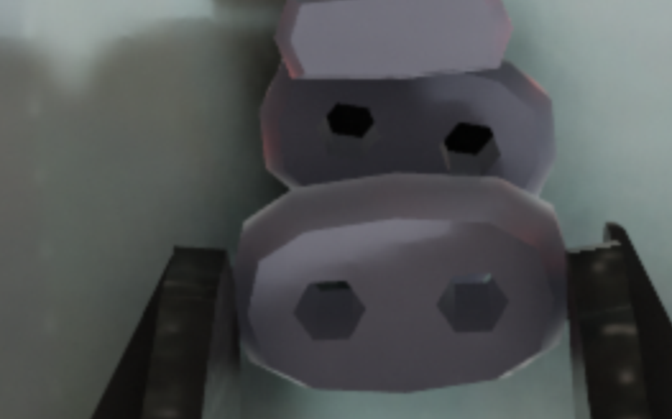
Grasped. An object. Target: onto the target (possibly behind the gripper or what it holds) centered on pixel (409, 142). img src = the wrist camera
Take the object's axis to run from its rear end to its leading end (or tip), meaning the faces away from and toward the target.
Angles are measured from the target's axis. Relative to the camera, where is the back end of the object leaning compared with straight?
Away from the camera

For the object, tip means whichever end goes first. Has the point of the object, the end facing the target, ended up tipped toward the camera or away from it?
Toward the camera

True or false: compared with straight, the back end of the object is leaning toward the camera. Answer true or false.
false

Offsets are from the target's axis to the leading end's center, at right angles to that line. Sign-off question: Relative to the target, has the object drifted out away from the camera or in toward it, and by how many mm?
Out away from the camera, 5.3 mm
